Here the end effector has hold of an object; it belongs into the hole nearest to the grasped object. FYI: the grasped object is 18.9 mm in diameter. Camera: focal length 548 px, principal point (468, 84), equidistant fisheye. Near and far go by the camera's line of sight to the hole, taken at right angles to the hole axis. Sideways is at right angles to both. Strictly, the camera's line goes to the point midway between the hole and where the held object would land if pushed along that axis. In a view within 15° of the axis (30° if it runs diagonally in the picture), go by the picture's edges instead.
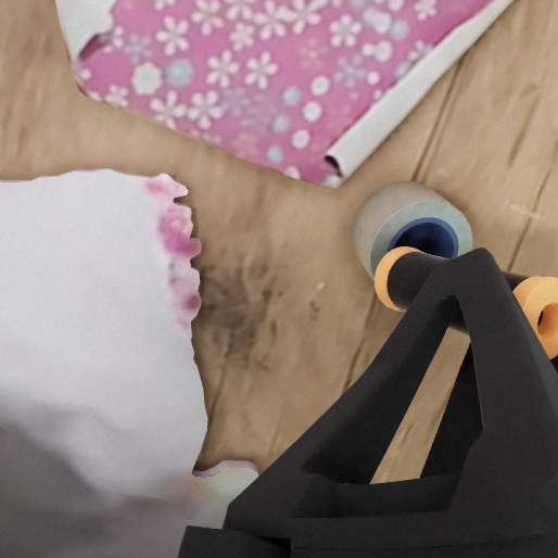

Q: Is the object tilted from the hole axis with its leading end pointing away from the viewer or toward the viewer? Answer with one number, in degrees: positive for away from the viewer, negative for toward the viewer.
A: 3.2
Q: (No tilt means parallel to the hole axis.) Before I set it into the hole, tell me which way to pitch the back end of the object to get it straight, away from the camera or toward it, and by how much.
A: Away from the camera by 3.2°
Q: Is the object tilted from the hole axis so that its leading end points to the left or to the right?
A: left
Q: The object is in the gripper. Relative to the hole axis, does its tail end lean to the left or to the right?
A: right
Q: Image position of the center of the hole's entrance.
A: (423, 253)
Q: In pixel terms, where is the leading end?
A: (401, 278)
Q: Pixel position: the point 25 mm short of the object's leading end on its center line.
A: (456, 295)
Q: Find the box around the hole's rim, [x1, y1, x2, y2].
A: [391, 222, 453, 282]
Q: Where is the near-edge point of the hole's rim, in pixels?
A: (404, 231)
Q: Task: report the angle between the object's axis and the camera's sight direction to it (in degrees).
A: 35.4
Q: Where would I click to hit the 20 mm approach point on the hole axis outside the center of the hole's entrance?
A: (451, 282)
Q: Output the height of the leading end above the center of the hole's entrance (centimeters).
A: 0.68
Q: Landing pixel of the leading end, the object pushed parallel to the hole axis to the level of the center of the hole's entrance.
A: (393, 267)
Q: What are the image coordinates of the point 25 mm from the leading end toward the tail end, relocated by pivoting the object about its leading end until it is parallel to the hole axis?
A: (437, 321)
